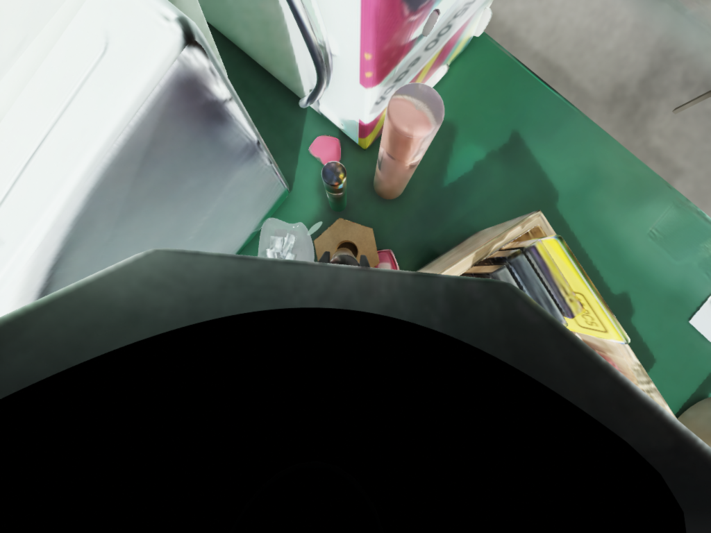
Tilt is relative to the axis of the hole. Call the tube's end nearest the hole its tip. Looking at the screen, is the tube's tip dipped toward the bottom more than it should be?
No

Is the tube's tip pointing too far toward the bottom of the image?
No

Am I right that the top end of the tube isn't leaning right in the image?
No

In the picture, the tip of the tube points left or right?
left

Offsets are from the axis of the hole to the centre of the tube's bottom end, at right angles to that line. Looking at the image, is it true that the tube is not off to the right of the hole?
Yes

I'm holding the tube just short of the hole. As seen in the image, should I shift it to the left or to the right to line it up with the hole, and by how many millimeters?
To the right, 2 mm

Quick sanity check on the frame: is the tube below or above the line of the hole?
Below

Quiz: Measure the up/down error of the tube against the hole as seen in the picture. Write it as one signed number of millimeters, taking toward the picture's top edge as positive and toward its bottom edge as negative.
-7 mm
